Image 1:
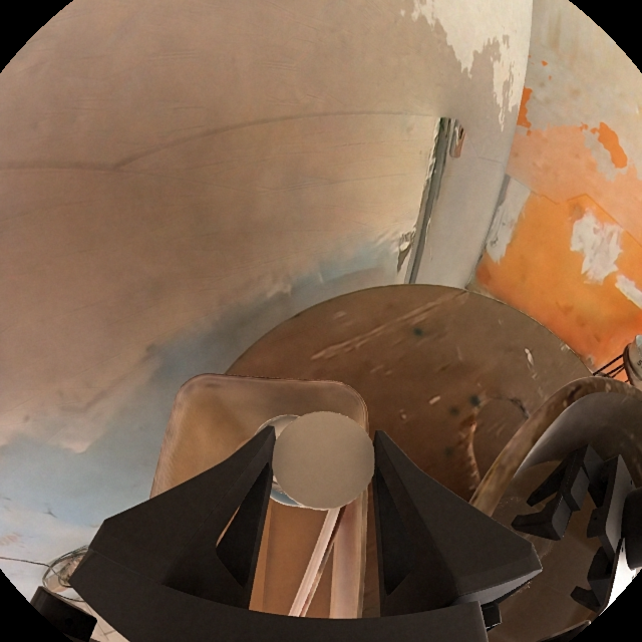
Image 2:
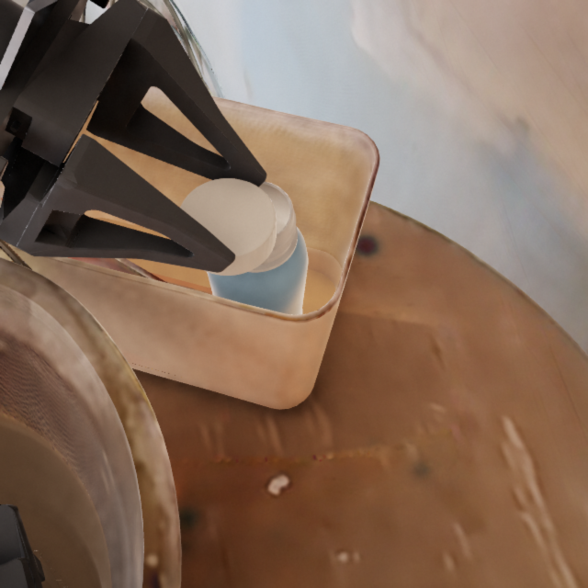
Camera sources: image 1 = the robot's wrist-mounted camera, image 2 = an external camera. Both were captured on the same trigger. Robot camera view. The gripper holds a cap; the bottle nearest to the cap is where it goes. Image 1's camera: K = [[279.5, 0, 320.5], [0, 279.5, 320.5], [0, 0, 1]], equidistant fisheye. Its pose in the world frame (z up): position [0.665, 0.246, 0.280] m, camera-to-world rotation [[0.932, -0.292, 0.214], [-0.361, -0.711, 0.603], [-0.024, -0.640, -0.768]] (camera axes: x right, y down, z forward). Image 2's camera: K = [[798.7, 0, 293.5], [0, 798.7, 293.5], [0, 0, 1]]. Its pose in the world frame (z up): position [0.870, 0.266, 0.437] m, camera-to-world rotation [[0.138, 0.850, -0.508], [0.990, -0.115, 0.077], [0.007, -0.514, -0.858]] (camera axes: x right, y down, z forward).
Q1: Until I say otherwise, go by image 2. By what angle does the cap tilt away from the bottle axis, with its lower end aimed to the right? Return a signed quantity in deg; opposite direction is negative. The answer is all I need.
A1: -1
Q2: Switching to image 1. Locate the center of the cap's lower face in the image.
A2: (323, 464)
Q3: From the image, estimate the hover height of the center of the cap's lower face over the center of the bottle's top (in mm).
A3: 1.0
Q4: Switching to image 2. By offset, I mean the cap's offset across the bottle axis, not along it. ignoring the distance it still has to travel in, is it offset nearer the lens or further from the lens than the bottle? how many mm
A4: nearer the lens, 12.9 mm
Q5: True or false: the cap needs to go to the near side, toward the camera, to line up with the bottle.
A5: False
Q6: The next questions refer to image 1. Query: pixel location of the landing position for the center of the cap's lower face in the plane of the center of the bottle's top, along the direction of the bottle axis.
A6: (323, 465)
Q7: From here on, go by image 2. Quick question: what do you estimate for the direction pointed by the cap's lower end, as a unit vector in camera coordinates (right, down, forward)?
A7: [-0.02, 0.50, 0.87]
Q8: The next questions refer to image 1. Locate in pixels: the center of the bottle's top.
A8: (287, 449)
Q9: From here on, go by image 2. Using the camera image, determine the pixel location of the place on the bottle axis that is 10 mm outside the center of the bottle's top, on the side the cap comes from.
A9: (253, 196)
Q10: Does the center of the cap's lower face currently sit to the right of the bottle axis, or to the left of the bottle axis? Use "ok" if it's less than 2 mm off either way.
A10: left
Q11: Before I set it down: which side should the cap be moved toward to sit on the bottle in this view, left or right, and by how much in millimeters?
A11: Right, 11.8 millimeters
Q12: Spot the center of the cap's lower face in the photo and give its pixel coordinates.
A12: (228, 235)
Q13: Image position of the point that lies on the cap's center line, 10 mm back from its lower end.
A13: (227, 221)
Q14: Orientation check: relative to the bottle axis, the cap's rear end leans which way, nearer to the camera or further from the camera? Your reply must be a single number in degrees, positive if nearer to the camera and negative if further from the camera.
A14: 1
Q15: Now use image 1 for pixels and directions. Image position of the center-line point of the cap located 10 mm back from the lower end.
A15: (323, 459)
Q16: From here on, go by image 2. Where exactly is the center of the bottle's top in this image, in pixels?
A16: (253, 210)
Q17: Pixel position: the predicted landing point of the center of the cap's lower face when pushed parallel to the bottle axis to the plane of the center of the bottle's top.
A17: (228, 236)
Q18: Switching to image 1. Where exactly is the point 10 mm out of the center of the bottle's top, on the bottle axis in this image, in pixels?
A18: (284, 444)
